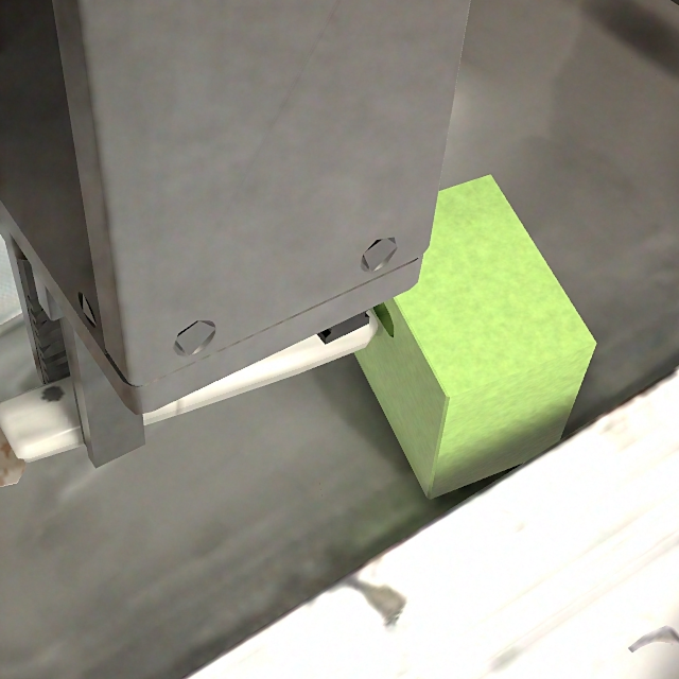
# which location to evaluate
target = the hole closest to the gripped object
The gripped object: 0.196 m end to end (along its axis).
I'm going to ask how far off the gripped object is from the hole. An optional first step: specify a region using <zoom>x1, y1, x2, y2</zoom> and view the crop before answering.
<zoom>300, 220, 460, 380</zoom>
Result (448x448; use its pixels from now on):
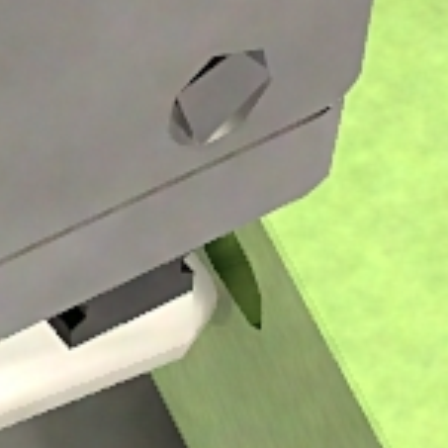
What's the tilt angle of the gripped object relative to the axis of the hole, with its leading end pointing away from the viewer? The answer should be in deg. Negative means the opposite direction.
15
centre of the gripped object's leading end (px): [183, 253]
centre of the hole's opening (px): [215, 233]
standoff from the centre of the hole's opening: 3.0 mm
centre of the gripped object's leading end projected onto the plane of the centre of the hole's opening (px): [213, 242]
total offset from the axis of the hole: 2.0 mm
